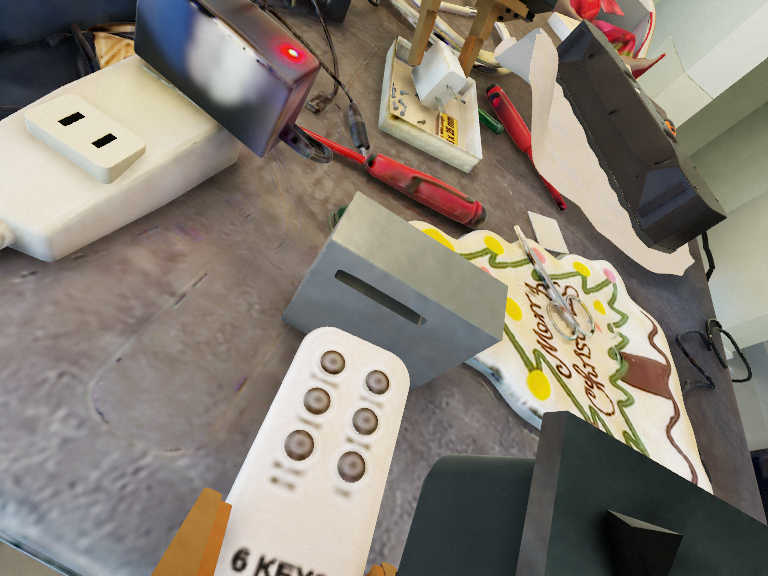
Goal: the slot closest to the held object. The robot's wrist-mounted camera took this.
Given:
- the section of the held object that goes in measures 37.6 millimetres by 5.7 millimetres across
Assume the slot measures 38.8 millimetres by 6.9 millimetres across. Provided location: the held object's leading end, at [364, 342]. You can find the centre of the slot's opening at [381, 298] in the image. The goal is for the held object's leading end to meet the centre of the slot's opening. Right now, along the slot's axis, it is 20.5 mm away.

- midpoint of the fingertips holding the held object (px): [291, 557]
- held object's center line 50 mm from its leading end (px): [307, 501]
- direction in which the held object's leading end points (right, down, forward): [0.26, -0.73, 0.63]
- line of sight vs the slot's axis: 52 degrees
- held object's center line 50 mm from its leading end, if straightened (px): [304, 500]
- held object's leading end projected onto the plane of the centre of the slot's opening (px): [380, 297]

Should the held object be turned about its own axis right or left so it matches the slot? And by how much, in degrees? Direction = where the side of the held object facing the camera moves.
right, 7 degrees

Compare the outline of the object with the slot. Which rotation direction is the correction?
Clockwise
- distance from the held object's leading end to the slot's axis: 0.6 mm
